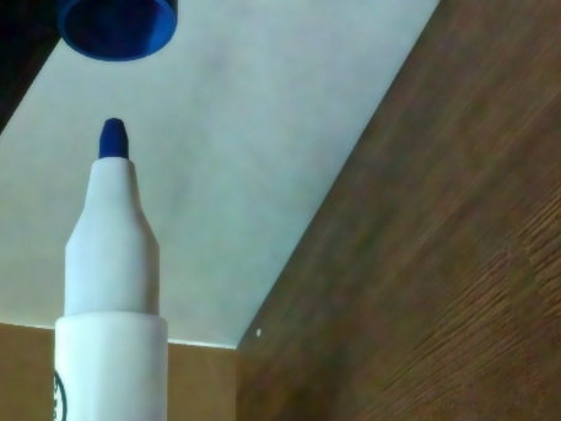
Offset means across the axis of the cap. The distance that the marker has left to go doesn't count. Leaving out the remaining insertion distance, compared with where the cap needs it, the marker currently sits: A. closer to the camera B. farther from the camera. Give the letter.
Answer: B
